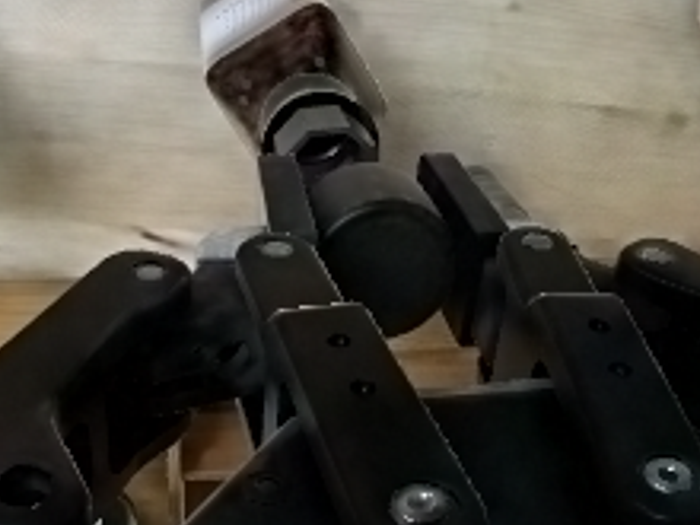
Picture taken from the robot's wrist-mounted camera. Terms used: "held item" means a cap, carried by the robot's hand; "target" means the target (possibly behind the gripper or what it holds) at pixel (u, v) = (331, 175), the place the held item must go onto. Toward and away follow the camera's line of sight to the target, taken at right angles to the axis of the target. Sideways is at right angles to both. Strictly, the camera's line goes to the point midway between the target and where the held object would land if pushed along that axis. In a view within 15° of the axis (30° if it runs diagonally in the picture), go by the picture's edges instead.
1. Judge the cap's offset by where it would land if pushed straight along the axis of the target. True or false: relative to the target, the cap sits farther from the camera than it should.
True

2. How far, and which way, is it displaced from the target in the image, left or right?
1.8 mm right

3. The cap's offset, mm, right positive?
1.8 mm
